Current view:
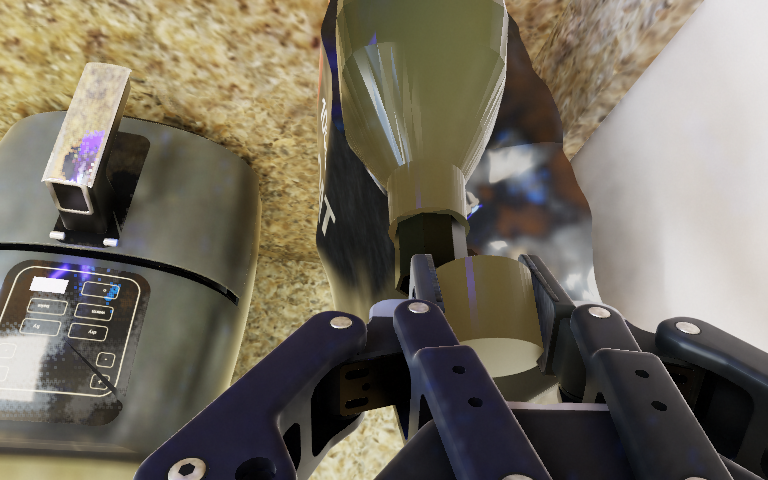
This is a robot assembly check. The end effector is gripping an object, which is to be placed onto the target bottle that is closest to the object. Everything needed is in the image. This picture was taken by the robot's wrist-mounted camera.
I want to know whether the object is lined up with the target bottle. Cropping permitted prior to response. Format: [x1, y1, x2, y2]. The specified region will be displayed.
[330, 150, 630, 450]
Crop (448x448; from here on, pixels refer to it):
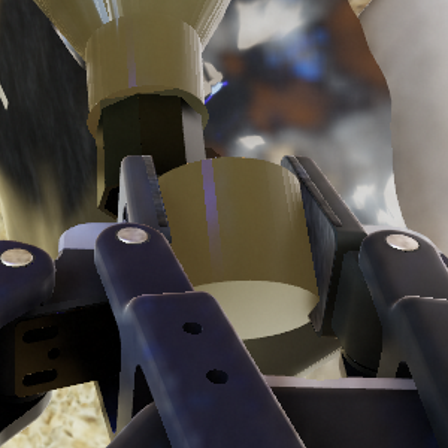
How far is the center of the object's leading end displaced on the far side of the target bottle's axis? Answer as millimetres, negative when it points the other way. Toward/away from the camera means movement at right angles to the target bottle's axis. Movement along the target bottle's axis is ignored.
-17
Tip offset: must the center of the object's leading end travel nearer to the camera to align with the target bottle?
No
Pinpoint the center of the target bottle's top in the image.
(153,201)
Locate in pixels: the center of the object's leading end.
(221,195)
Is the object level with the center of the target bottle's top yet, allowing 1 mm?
No
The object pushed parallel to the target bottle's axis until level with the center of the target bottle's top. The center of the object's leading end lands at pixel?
(216,160)
